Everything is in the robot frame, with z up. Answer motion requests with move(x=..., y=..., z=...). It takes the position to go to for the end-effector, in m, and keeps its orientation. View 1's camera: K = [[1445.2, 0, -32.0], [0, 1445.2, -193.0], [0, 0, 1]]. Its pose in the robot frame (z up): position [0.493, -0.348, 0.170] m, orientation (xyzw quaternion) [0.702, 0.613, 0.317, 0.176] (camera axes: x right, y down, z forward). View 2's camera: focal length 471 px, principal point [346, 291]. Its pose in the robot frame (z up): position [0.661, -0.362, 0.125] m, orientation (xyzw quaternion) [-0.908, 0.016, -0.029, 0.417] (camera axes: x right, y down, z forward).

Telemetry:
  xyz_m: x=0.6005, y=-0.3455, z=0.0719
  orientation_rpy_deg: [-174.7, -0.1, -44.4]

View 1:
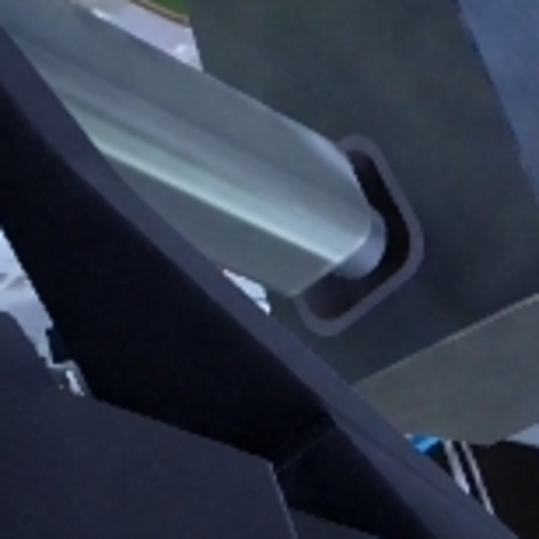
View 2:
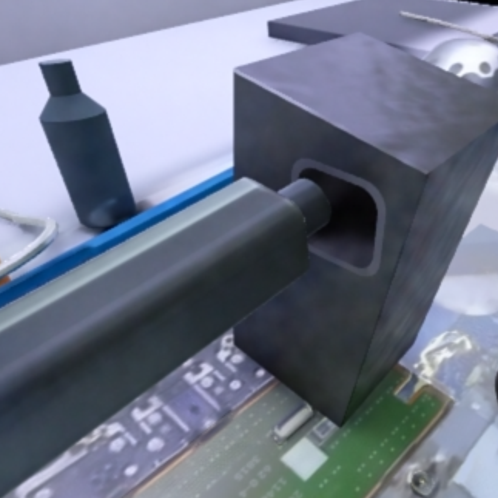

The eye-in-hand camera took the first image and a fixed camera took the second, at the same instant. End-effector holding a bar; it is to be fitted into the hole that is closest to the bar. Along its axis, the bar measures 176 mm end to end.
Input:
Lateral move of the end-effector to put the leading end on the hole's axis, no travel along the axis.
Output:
move(x=0.6030, y=-0.3475, z=0.0680)
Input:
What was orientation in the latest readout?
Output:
[-174.7, -0.1, -44.4]
